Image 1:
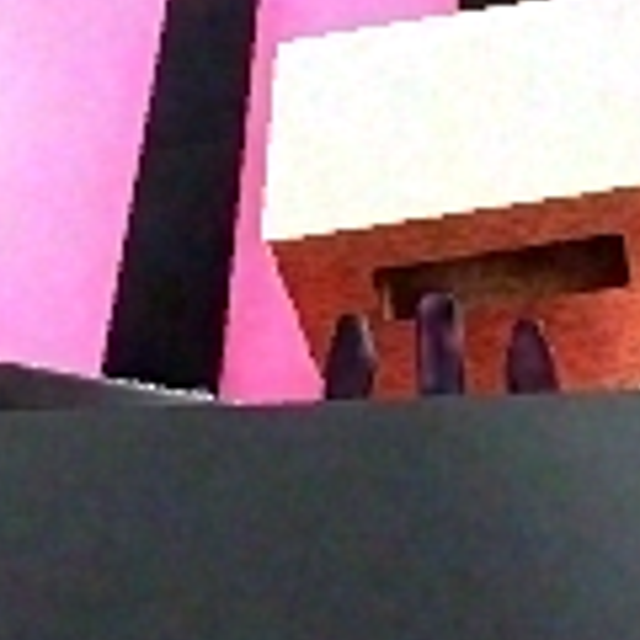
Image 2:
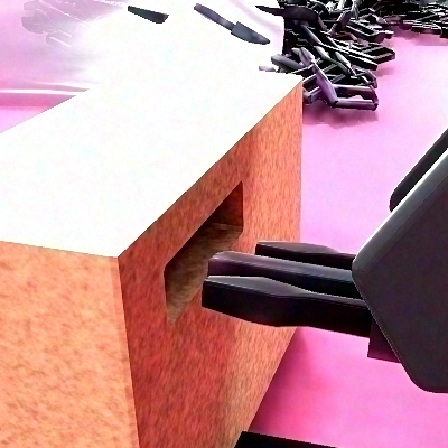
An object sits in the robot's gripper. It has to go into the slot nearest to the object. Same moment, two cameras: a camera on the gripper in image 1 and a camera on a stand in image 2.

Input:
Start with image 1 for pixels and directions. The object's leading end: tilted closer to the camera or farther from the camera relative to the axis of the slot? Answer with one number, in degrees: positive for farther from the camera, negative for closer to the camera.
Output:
-1

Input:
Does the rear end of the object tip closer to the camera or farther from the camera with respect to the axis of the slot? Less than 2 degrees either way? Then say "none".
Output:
none
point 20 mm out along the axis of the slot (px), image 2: (367, 269)

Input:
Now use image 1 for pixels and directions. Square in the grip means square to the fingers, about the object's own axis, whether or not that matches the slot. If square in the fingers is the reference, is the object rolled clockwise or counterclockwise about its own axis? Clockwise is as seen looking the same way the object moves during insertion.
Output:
clockwise
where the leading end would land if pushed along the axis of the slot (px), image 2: (188, 263)

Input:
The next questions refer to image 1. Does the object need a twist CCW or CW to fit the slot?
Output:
It needs a 15° twist CCW.

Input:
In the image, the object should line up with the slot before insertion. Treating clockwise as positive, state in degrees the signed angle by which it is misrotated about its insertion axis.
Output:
+15°

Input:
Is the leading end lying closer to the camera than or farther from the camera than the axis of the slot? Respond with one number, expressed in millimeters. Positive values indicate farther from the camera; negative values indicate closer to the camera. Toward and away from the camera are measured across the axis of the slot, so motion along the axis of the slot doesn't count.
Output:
0

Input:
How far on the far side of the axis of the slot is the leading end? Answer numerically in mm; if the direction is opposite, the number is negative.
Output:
0
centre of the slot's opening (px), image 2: (209, 246)
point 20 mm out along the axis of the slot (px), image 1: (516, 455)
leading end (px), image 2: (212, 266)
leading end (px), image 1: (438, 303)
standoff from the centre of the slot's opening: 3 mm
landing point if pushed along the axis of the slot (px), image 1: (437, 280)
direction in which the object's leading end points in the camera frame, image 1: [-0.04, -0.68, 0.74]
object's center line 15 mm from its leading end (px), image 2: (340, 287)
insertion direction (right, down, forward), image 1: [-0.04, -0.66, 0.75]
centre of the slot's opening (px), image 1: (501, 278)
